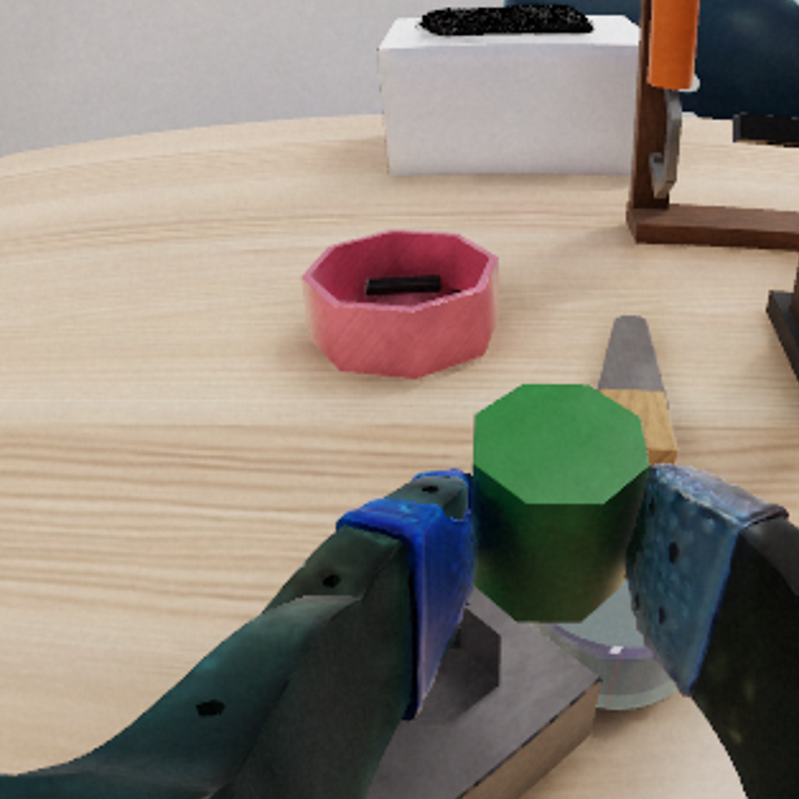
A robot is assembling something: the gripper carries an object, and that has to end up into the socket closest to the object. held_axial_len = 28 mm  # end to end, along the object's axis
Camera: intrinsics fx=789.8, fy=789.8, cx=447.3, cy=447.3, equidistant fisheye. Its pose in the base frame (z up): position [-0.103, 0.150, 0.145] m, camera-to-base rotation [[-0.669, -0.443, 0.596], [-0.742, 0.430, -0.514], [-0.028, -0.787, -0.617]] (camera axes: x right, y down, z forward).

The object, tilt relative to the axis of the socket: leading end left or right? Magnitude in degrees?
0°

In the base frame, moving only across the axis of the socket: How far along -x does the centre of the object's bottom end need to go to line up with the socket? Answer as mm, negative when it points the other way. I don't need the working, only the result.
-16.7

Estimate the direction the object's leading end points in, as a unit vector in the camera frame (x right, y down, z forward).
[0.02, 0.71, 0.70]

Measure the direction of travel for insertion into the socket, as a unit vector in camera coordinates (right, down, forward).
[0.03, 0.79, 0.62]

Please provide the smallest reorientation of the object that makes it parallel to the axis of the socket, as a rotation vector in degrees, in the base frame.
[4, 5, 0]

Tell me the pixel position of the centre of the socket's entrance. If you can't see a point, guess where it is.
[425, 657]

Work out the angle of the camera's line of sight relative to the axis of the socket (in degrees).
37°

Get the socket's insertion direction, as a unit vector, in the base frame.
[0.00, 0.00, -1.00]

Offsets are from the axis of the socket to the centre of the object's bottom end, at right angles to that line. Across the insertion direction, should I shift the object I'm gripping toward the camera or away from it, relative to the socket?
I should shift it away from the camera.

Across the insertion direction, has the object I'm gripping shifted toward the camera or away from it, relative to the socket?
It has shifted toward the camera.

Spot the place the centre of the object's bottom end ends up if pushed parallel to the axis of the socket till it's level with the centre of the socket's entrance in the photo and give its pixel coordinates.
[537, 668]

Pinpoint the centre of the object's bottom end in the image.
[546, 562]

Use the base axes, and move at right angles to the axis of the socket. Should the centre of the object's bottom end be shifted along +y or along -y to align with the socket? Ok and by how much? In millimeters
+y, 13.7 mm

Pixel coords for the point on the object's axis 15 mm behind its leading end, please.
[553, 501]

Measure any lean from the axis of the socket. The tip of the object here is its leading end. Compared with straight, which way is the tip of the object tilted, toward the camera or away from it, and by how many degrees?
Away from the camera, 6°

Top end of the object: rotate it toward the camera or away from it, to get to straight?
Away
